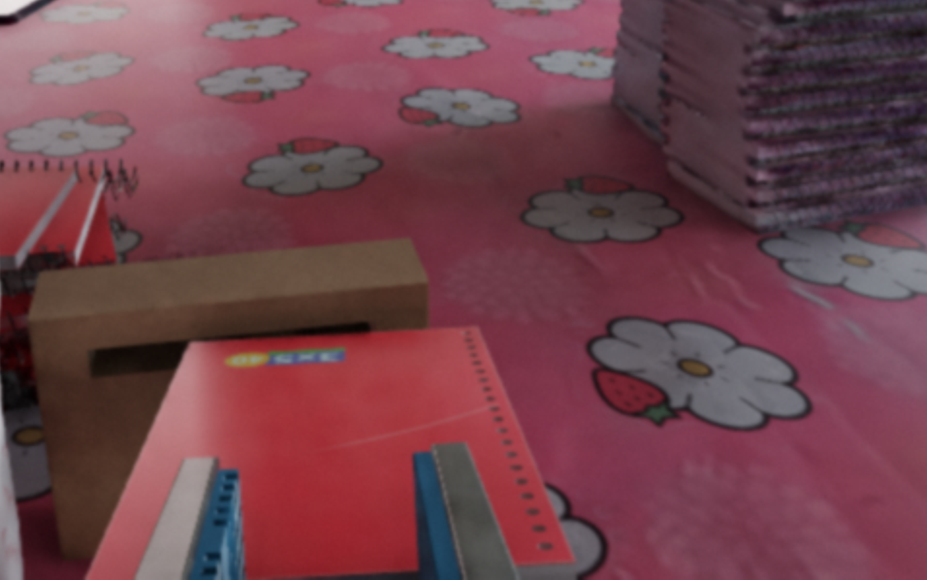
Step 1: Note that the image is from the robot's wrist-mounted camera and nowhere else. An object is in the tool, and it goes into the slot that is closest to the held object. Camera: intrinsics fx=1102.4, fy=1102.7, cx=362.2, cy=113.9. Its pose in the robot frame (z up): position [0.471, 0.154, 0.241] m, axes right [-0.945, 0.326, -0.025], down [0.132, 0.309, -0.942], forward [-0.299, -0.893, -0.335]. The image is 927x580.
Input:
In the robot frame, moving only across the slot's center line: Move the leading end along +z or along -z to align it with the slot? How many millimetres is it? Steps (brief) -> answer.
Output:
Move right ≈ -28.1 mm, along [-0.98, 0.18, 0.09]
Move farther from the camera ≈ 7.2 mm, along [-0.09, 0.02, -1.00]
z: -28.1 × 0.09 + 7.2 × -1.0 = -9.7 mm
Answer: 9.7 mm -z
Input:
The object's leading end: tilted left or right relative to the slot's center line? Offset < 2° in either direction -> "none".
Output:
right
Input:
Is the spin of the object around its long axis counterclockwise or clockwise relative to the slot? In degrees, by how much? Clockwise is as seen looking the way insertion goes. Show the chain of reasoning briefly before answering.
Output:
Across its leading end, its midline runs from (189, 352) to (478, 336)
Matched to the slot, that would run from (189, 351) to (478, 336)
So it's rolled about 0°
Answer: 0°
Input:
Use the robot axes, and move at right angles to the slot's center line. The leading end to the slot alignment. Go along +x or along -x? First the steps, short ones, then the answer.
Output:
Move right ≈ -28.1 mm, along [-0.98, 0.18, 0.09]
Move farther from the camera ≈ 7.2 mm, along [-0.09, 0.02, -1.00]
x: -28.1 × -0.98 + 7.2 × -0.09 = 26.9 mm
Answer: +x
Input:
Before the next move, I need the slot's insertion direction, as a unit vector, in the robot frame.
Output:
[-0.18, -0.98, 0.00]
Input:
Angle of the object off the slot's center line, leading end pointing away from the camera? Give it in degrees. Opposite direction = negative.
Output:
14
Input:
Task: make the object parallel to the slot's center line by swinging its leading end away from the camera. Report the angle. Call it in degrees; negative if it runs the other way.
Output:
-14
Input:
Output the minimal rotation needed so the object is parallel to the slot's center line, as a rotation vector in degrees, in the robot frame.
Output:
[-13, 2, 7]
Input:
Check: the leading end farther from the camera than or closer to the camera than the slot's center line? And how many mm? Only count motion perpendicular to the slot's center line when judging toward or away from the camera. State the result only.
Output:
7.2 mm closer
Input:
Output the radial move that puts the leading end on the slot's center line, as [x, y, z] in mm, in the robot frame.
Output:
[26.9, -4.9, -9.6]
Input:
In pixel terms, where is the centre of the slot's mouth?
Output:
(235, 349)
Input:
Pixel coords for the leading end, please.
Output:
(334, 344)
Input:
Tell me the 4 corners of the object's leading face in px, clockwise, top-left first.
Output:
(189, 342), (477, 326), (478, 346), (190, 362)
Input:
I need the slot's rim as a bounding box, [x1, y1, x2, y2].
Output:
[87, 320, 376, 378]
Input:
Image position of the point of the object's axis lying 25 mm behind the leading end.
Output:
(333, 374)
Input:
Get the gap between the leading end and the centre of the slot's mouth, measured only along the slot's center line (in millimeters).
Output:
18.6
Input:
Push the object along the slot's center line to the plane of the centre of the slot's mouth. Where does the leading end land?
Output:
(326, 311)
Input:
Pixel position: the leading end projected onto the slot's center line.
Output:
(237, 384)
